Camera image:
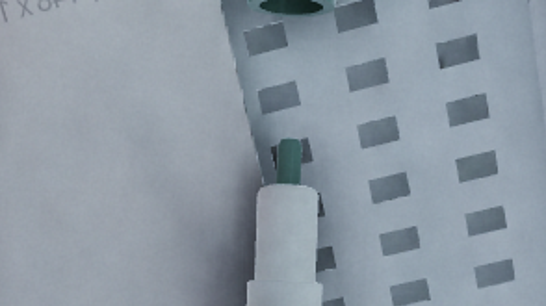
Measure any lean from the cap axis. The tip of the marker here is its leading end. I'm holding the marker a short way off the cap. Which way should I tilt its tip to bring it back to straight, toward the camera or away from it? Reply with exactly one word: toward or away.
toward
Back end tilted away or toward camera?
toward
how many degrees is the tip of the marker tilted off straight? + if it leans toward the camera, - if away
-8.1°
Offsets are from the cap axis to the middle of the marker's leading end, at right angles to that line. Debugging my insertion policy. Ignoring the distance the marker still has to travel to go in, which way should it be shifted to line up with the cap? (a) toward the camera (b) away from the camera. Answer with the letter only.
b
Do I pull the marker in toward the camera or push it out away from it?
Push it out away from the camera, 3.0 mm.
